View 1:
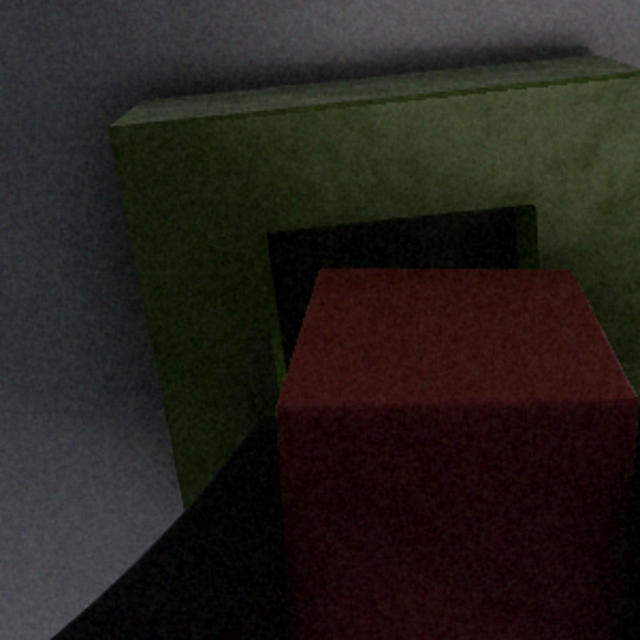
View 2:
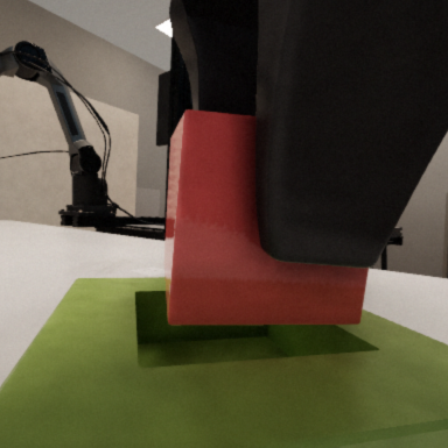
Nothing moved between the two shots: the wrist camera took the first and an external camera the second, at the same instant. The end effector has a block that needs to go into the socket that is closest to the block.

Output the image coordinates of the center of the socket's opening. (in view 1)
[411, 344]
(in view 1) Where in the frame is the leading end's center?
[446, 381]
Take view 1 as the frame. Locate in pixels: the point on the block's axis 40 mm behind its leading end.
[459, 551]
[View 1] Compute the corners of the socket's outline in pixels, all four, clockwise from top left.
[255, 234], [536, 199], [548, 442], [293, 484]
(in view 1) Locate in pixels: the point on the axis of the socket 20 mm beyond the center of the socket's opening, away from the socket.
[428, 405]
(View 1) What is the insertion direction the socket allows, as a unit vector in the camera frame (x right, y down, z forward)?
[-0.16, -0.26, 0.95]
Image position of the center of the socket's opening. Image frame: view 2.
[228, 314]
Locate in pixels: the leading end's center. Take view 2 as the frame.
[240, 288]
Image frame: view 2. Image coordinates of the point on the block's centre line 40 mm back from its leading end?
[254, 134]
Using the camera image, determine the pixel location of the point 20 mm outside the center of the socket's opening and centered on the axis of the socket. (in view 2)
[231, 233]
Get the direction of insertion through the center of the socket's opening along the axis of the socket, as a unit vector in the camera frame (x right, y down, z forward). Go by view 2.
[-0.04, 1.00, 0.01]
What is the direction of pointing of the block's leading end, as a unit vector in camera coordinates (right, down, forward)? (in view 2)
[-0.07, 0.99, 0.13]
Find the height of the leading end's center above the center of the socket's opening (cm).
0.51 cm
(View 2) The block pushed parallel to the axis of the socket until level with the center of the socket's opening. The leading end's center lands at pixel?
[239, 307]
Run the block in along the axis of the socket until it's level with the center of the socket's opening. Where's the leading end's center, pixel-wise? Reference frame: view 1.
[442, 367]
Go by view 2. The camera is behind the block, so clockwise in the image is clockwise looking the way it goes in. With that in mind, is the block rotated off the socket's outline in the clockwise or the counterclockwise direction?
It's rotated off in the clockwise direction.
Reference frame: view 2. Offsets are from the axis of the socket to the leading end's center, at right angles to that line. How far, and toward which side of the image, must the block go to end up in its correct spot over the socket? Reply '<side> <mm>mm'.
left 2.9mm
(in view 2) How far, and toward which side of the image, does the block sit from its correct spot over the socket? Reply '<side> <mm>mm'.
right 2.9mm
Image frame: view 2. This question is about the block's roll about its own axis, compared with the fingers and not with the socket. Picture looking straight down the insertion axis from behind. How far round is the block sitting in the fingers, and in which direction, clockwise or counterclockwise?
3° clockwise
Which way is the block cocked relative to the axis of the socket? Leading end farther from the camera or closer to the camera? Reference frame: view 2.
farther
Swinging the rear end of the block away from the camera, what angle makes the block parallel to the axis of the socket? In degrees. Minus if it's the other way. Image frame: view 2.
7
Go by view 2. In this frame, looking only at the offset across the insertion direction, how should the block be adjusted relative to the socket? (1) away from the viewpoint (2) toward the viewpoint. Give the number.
2
